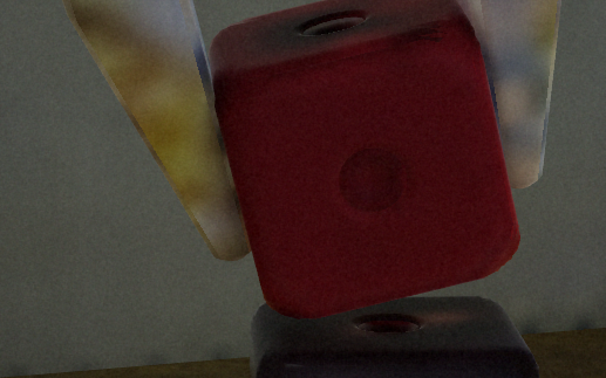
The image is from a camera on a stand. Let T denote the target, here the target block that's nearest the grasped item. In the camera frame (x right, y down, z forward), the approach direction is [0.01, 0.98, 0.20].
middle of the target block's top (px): (386, 320)
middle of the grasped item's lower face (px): (388, 261)
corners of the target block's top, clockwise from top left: (254, 296), (494, 288), (533, 348), (263, 357)
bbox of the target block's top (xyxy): [254, 288, 533, 357]
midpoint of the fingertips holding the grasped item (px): (370, 189)
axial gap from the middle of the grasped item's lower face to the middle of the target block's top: 8 mm
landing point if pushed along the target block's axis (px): (389, 317)

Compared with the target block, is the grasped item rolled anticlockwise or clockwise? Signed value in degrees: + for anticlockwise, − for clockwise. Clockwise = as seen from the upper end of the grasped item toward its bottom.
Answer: -1

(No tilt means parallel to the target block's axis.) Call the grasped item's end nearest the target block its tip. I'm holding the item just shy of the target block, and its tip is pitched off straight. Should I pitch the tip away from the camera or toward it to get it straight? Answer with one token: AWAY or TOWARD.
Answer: TOWARD

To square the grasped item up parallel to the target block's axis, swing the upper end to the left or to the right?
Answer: right

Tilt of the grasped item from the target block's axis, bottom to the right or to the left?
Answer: right
